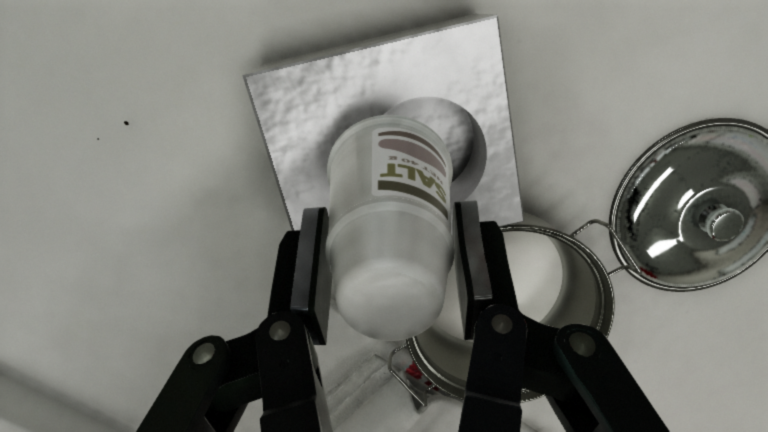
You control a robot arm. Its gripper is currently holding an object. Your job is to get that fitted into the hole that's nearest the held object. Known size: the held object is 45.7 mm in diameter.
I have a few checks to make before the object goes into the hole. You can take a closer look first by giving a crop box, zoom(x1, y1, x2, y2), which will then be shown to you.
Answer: zoom(220, 0, 570, 350)
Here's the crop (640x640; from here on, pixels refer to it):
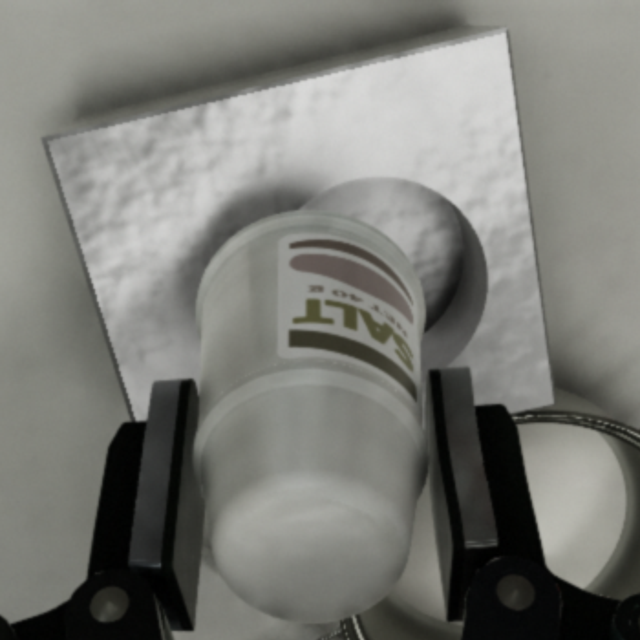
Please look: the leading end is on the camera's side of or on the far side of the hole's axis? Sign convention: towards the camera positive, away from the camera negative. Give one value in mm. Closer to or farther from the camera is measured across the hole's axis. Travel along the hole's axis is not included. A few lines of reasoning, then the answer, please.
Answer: Leading end at (310, 314), hole at (376, 290)
Gap along the axis ≈ 19.8 mm
Pushed straight in, it lands at (306, 287)
Its miss has a component of 22.0 px towards the camera
Scale that way ≈ 4.36 px/mm
Offset = 22.0 / 4.36 = 5.0 mm
=> 5.0
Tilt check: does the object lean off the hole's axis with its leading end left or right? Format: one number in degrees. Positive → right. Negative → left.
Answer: 7
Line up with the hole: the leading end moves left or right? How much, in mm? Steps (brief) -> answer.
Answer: Leading end at (310, 314), hole at (376, 290)
Gap along the axis ≈ 19.8 mm
Pushed straight in, it lands at (306, 287)
Its miss has a component of 66.8 px left
Scale that way ≈ 4.54 px/mm
Offset = 66.8 / 4.54 = 14.7 mm
=> right, 14.7 mm
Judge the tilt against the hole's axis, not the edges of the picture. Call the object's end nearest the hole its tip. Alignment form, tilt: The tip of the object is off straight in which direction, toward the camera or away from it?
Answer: The tip is off straight by 12° toward the camera.
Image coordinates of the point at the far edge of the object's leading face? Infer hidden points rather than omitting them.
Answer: (340, 403)
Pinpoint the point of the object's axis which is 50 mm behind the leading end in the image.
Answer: (307, 474)
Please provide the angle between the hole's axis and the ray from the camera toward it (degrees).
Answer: 17°
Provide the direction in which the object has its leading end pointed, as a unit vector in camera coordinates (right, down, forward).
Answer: [0.02, -0.57, 0.82]
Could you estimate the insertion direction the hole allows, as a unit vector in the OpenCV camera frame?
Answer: [-0.04, -0.38, 0.93]
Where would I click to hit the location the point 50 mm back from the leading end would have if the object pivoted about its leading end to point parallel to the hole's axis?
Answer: (325, 412)
